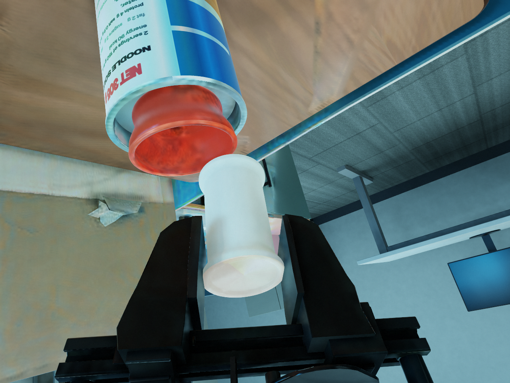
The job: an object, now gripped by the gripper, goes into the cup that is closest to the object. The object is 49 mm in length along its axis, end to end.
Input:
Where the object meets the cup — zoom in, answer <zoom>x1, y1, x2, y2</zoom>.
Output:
<zoom>100, 20, 390, 310</zoom>
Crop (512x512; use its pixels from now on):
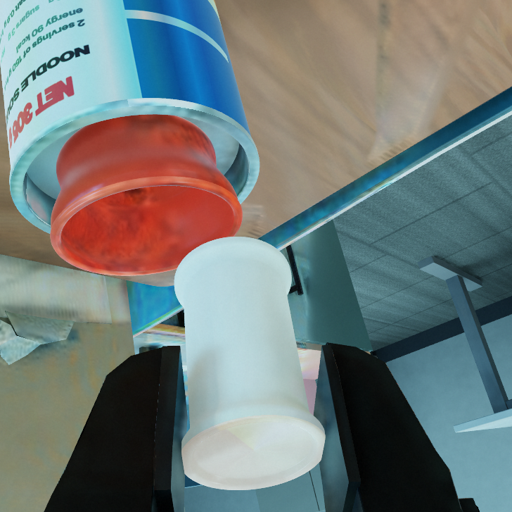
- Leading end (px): (233, 279)
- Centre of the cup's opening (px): (151, 235)
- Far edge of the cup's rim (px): (162, 269)
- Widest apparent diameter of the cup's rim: 175 px
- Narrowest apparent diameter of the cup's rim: 82 px
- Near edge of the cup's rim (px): (135, 190)
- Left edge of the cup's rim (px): (64, 252)
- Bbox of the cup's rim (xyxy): [61, 187, 234, 273]
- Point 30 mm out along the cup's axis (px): (172, 347)
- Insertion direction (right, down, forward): [-0.23, -0.91, 0.33]

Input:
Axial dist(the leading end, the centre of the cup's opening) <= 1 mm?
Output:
No
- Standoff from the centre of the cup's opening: 14.9 mm
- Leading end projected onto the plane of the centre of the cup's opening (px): (221, 227)

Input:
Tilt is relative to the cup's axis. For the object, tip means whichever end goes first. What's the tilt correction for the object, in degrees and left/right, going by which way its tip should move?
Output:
6° left

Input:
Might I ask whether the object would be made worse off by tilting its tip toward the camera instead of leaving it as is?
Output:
No

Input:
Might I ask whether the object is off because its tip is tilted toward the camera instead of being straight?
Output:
No

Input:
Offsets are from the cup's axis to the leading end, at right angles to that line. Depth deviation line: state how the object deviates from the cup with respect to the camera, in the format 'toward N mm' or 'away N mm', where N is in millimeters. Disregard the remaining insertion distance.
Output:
away 3.0 mm

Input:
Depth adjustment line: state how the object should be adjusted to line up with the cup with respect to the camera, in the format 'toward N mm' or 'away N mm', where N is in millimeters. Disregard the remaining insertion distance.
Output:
toward 3.0 mm
